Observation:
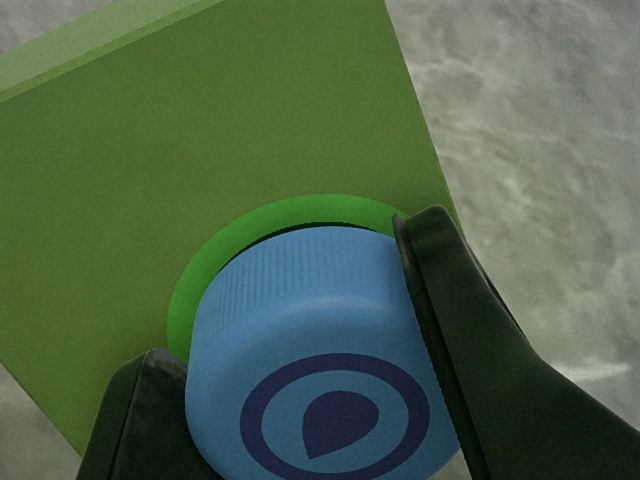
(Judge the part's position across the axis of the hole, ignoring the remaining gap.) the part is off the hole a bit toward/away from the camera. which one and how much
toward, 6 mm

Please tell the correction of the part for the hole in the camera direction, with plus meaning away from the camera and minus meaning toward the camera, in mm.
+6 mm

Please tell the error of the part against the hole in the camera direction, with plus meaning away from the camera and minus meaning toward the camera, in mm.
-6 mm

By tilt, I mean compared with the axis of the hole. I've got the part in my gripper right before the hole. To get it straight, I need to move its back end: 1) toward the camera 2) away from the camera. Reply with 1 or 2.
1

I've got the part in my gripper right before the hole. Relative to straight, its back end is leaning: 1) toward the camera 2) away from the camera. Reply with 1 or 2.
2

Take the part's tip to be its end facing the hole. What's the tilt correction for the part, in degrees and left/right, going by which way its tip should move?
7° left

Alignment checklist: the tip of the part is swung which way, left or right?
right
